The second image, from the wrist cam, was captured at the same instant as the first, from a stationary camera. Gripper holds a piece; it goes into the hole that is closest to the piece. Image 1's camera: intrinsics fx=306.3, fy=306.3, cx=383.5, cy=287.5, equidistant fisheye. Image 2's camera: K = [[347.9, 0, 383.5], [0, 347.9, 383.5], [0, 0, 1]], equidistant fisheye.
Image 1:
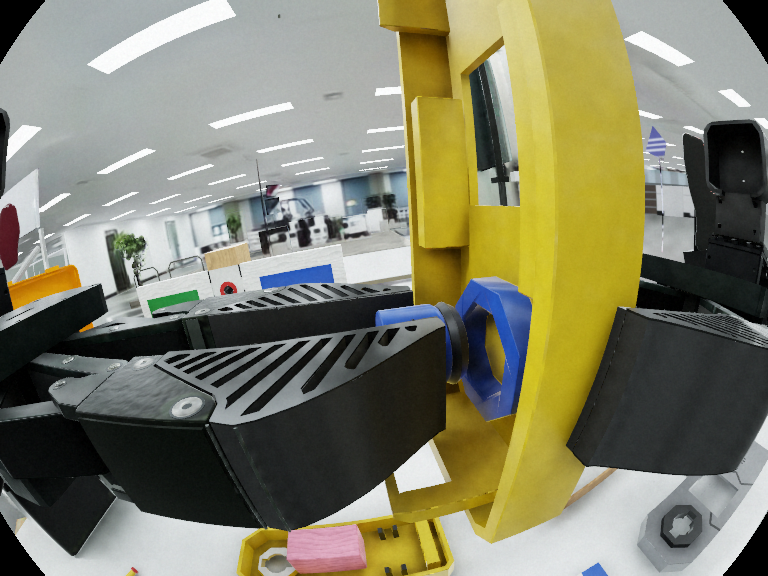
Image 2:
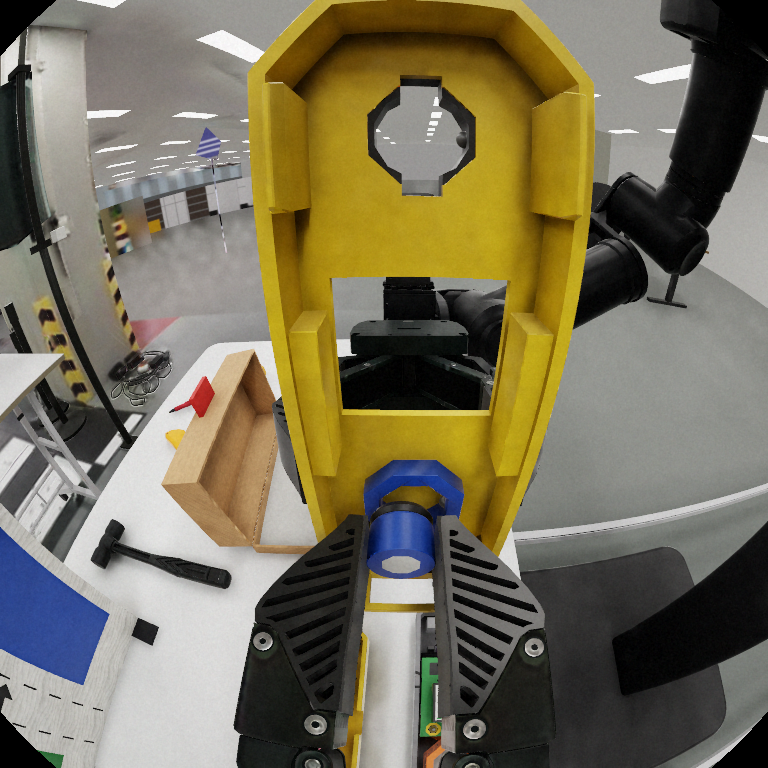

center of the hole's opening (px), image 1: (479, 352)
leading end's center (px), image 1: (455, 341)
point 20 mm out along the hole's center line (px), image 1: (405, 364)
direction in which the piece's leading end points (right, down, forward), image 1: [0.98, -0.12, 0.13]
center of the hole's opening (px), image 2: (413, 508)
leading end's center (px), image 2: (401, 516)
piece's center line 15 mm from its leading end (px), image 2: (401, 553)
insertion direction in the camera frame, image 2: [0.04, -0.52, 0.86]
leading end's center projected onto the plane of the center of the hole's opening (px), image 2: (401, 505)
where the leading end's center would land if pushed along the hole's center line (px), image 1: (473, 338)
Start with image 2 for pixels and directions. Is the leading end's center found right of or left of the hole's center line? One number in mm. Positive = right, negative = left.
-4.2
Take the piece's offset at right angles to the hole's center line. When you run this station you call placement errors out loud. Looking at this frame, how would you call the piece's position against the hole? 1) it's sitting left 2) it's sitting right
1
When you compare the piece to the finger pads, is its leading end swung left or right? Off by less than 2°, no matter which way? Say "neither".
neither
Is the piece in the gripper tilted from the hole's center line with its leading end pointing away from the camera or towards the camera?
towards
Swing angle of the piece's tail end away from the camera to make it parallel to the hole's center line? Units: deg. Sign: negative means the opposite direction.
-2
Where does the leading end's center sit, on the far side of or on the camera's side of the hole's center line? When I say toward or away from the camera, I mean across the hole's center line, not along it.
camera's side
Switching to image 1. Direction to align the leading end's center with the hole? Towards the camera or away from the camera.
towards
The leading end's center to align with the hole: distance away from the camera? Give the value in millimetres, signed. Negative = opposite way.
-2.6
